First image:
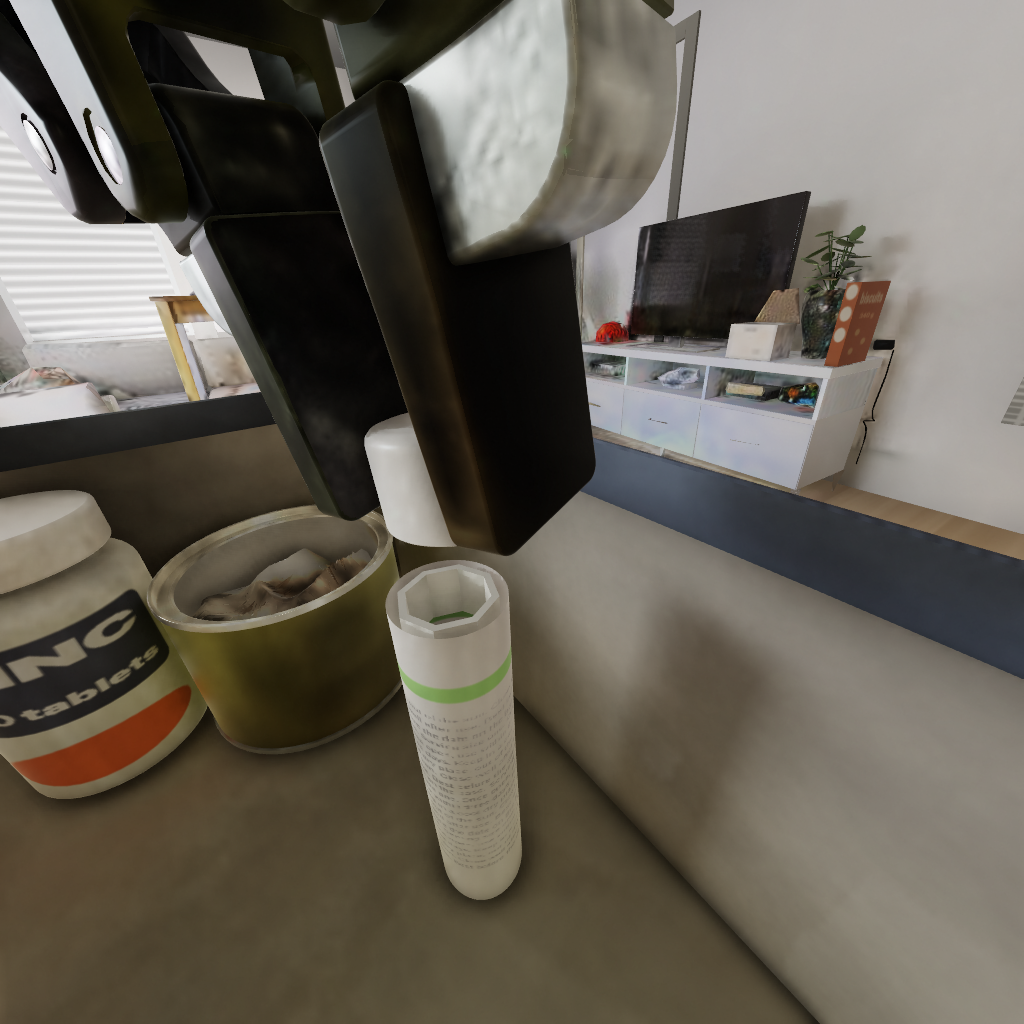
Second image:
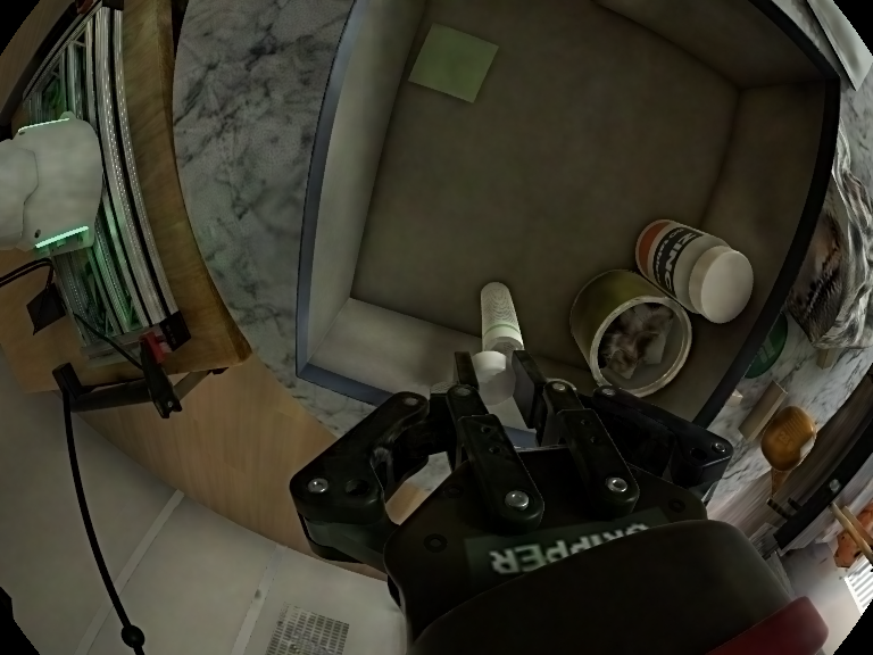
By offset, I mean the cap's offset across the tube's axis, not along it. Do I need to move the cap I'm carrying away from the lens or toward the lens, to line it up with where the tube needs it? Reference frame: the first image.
I need to move it away from the lens.
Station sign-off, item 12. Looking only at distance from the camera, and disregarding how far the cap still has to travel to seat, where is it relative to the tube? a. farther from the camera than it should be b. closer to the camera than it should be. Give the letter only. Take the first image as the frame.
b
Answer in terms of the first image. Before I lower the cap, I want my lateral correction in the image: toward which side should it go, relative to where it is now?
The left.
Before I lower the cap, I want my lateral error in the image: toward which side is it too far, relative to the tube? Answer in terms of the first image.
The right.
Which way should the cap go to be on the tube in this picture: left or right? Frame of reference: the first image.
left
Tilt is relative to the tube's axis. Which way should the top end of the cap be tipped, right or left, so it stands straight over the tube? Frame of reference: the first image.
It should be tipped right.
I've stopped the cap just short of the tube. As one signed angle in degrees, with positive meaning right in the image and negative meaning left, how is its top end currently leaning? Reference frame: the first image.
-4°
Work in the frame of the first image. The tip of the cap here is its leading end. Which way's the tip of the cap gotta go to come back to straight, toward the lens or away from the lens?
Away
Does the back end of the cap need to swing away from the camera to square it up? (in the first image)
No
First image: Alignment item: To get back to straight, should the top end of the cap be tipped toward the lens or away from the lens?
The top end should be tipped 5° toward the lens.
